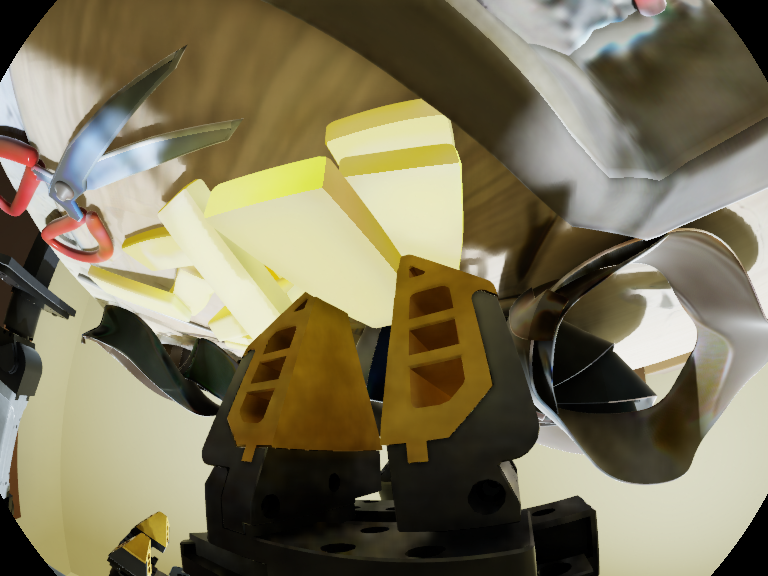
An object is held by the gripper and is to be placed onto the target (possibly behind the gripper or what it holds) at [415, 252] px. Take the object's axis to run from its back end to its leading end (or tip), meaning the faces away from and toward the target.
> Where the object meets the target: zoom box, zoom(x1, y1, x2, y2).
zoom(70, 70, 530, 530)
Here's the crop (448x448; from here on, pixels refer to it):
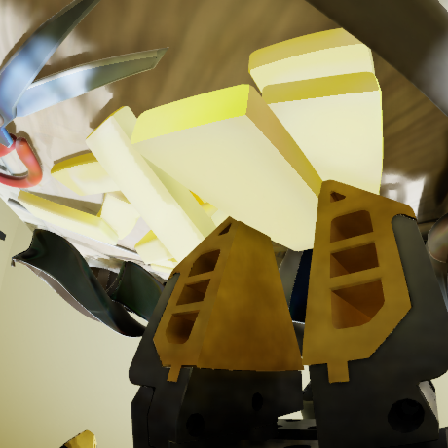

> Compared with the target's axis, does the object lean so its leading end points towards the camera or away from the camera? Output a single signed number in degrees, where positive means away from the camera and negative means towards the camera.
-1.7

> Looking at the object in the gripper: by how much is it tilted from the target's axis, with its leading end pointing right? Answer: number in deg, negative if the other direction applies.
-9.9

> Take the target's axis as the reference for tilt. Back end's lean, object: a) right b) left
a

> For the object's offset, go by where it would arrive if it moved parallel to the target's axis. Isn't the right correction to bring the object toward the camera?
No

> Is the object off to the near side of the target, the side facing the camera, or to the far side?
near

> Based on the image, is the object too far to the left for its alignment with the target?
Yes
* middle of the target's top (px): (336, 178)
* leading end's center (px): (276, 183)
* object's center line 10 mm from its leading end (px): (279, 211)
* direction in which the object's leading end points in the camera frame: [-0.13, -0.91, 0.40]
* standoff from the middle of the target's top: 7 mm
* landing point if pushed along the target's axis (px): (278, 165)
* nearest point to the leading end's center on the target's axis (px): (336, 195)
